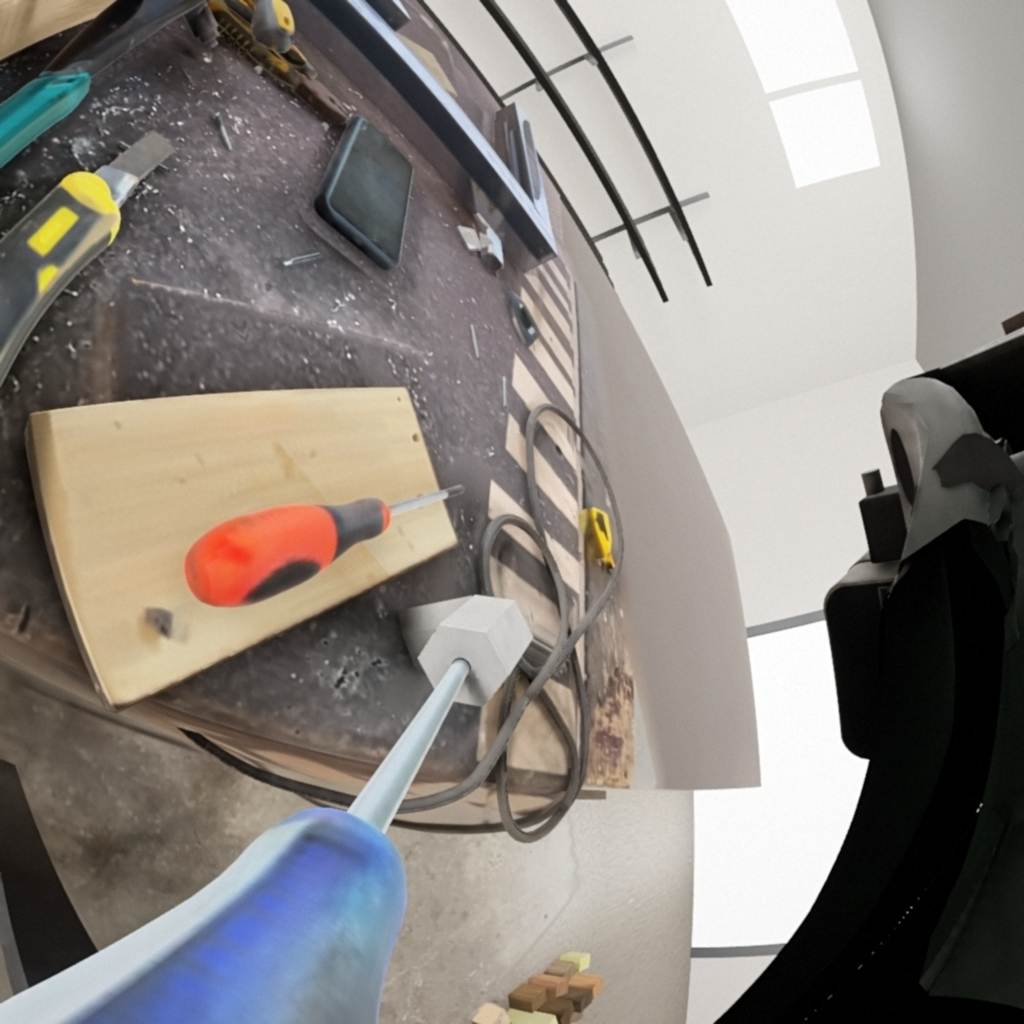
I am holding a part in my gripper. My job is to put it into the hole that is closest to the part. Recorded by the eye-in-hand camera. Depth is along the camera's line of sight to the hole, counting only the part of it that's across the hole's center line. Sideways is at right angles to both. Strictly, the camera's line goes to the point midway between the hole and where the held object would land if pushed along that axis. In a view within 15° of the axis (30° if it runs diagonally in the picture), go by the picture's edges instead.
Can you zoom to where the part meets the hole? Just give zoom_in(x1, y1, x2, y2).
zoom_in(390, 630, 490, 730)
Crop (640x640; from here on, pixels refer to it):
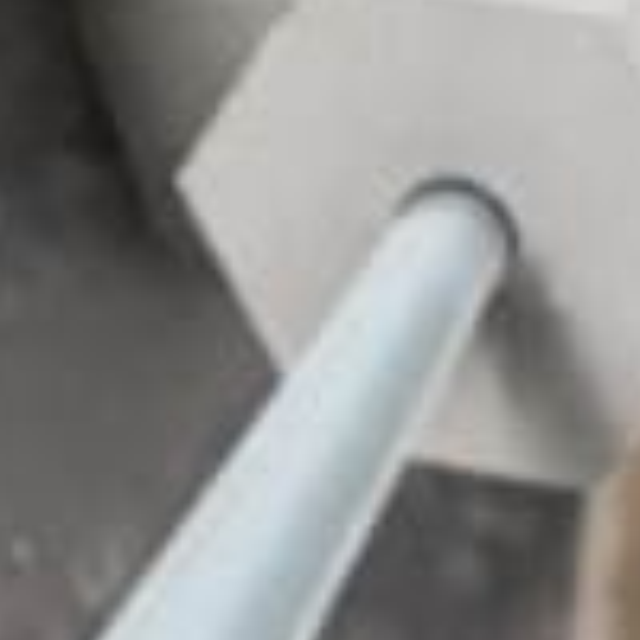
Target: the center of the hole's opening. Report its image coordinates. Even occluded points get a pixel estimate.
(458, 237)
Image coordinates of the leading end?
(454, 235)
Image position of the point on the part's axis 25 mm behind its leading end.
(398, 342)
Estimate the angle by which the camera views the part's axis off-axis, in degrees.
16°
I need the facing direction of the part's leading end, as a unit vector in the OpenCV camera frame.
[0.03, 0.06, 1.00]
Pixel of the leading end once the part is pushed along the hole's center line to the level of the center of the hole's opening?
(472, 215)
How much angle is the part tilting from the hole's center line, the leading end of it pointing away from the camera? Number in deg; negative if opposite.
16
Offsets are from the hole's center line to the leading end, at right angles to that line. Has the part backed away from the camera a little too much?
No
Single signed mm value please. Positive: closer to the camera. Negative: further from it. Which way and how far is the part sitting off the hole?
2
